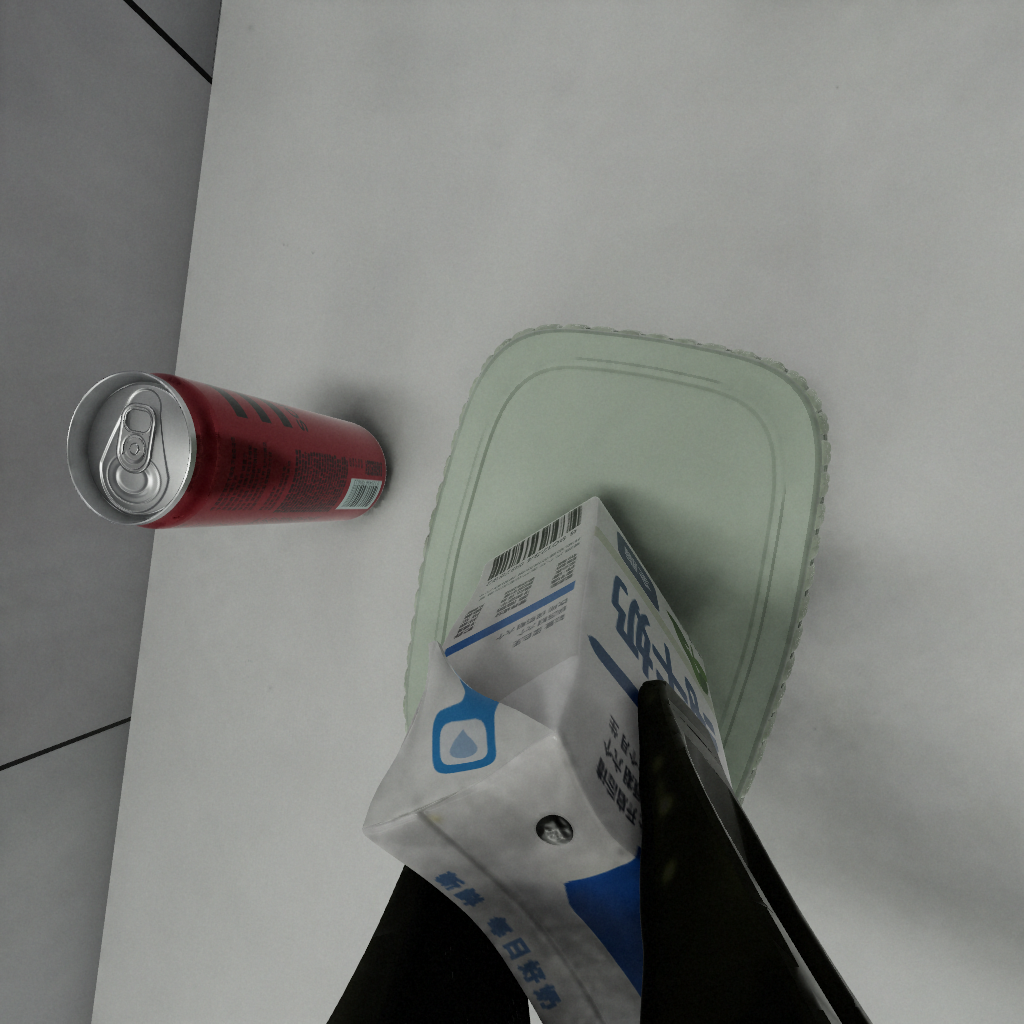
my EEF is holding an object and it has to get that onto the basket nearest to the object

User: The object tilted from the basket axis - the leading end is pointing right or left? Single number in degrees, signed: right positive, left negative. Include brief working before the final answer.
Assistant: Leading end at [593, 606]
50 mm back along its center line: [583, 705]
If it were straight, that would be at [568, 640]
The difference has a component of 13.0 px right
At about 4.13 px/mm, that's 13.0 / 4.13 = 3.1 mm
Its tail end leans asin(3.1 / 50) = 4° that way, so its leading end points left
So: -4
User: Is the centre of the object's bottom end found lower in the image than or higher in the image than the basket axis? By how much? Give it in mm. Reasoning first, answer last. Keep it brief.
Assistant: Leading end at [593, 606], basket at [593, 594]
Gap along the axis ≈ 16.0 mm
Pushed straight on, it lands at [599, 598]
Its miss has a component of 4.1 px down in the image
Scale that way ≈ 2.88 px/mm
Offset = 4.1 / 2.88 = 1.4 mm
So: Lower, 1.4 mm
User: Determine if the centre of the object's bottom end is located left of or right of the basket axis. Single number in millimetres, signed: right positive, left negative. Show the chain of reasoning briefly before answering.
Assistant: Leading end at [593, 606], basket at [593, 594]
Gap along the axis ≈ 16.0 mm
Pushed straight on, it lands at [599, 598]
Its miss has a component of 5.7 px right
Scale that way ≈ 2.9 px/mm
Offset = 5.7 / 2.9 = 2.0 mm
So: 2.0
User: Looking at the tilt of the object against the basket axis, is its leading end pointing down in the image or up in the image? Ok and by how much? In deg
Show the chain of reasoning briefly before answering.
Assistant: Leading end at [593, 606]
50 mm back along its center line: [583, 705]
If it were straight, that would be at [568, 640]
The difference has a component of 68.1 px down in the image
At about 4.13 px/mm, that's 68.1 / 4.13 = 16.5 mm
Its tail end leans asin(16.5 / 50) = 19° that way, so its leading end points up in the image
So: Up, 19°
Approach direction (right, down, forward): [0.25, -0.01, 0.97]
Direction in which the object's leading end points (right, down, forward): [0.17, -0.34, 0.92]
